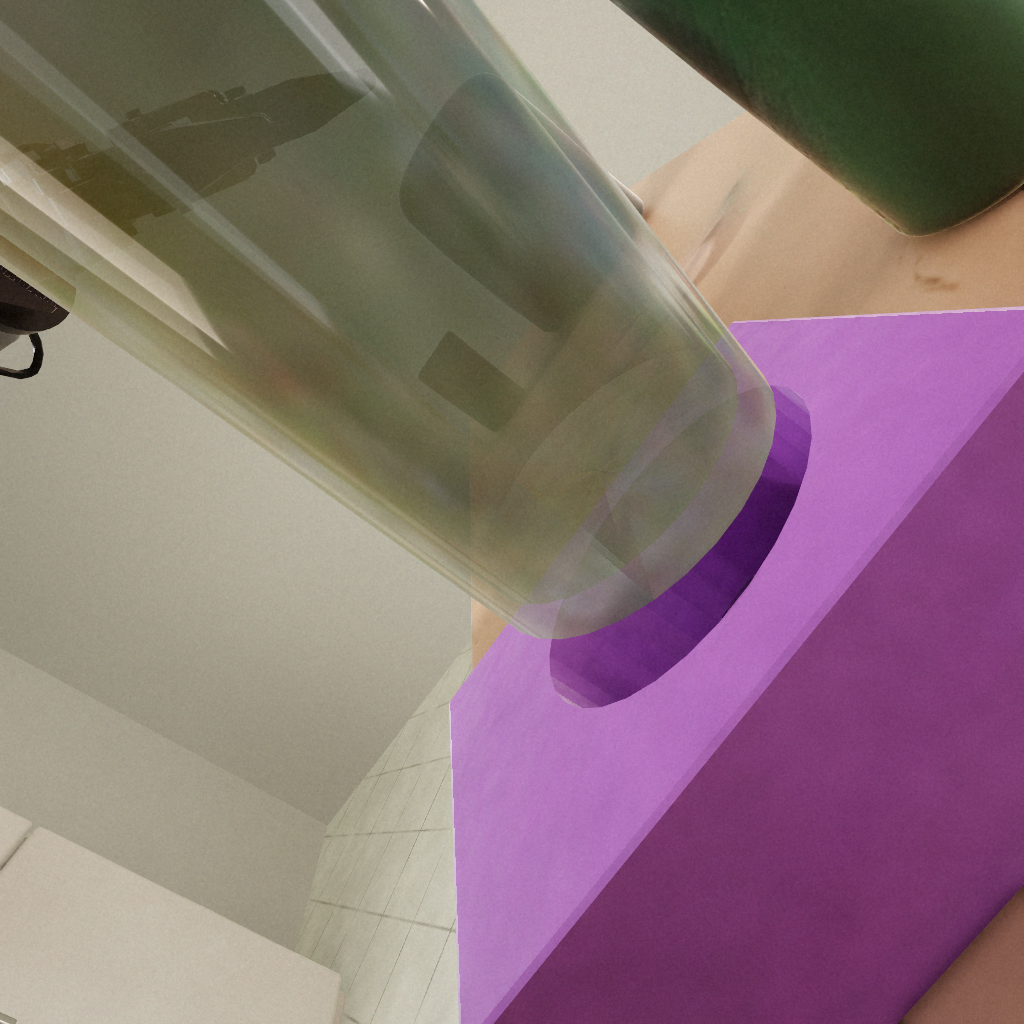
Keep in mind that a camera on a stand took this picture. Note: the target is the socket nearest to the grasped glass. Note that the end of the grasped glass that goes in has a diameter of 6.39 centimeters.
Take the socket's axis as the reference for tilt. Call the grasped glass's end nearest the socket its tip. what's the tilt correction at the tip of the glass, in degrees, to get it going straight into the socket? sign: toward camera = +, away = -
+12°
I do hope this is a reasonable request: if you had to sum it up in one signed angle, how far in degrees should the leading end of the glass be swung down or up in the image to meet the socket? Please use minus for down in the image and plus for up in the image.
+7°
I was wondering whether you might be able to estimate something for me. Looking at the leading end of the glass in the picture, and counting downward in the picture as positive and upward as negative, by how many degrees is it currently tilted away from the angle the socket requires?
+7°
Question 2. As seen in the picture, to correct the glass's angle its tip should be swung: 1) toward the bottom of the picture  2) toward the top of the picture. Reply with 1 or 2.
2
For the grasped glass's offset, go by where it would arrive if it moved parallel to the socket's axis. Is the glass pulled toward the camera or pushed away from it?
pushed
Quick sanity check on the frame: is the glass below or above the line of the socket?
Above
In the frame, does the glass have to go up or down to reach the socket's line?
It has to go down in the frame.
